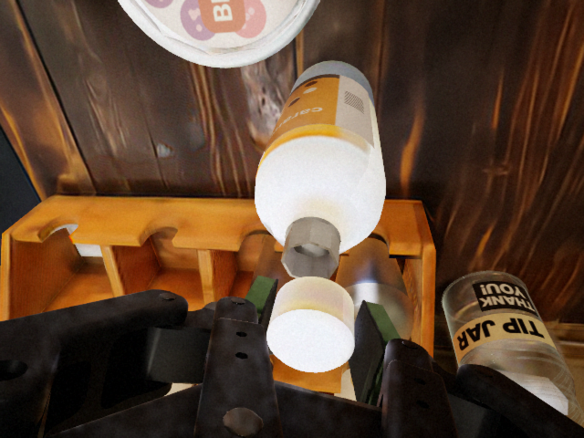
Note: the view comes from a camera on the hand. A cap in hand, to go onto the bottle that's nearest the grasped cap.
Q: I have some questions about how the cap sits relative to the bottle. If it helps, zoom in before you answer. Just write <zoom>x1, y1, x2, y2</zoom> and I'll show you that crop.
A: <zoom>210, 210, 380, 380</zoom>
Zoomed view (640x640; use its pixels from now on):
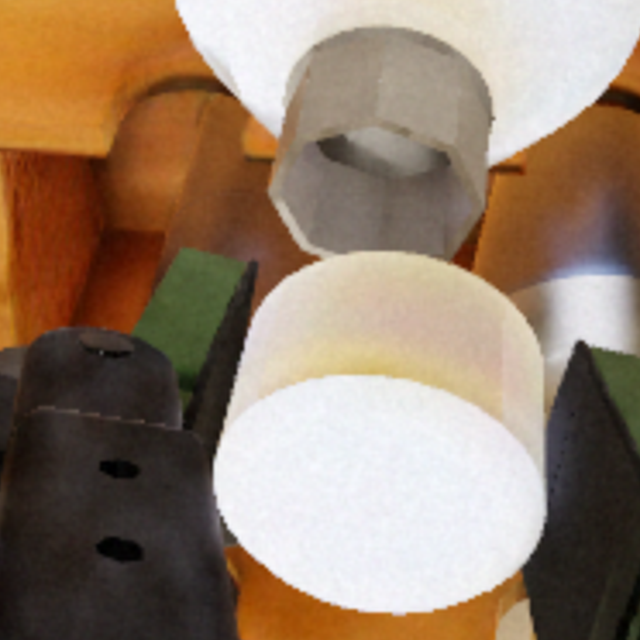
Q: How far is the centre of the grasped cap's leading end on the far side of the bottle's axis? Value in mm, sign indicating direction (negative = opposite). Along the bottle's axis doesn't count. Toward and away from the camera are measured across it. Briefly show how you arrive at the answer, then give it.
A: Leading end at (392, 367), bottle at (375, 200)
Gap along the axis ≈ 25.9 mm
Pushed straight on, it lands at (410, 205)
Its miss has a component of 1.1 px further from the camera
Scale that way ≈ 5.74 px/mm
Offset = 1.1 / 5.74 = 0.2 mm
=> 0.2
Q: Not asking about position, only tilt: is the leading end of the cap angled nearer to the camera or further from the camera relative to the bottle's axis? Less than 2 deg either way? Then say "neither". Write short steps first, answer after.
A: Leading end at (392, 367)
20 mm back along its center line: (375, 511)
If it were straight, that would be at (375, 527)
The difference has a component of 13.9 px nearer to the camera
At about 5.91 px/mm, that's 13.9 / 5.91 = 2.4 mm
Its rear end leans asin(2.4 / 20) = 7° that way, so its leading end points further from the camera
=> Further
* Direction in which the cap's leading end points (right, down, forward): [0.14, -0.49, 0.86]
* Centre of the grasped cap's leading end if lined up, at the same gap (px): (353, 361)
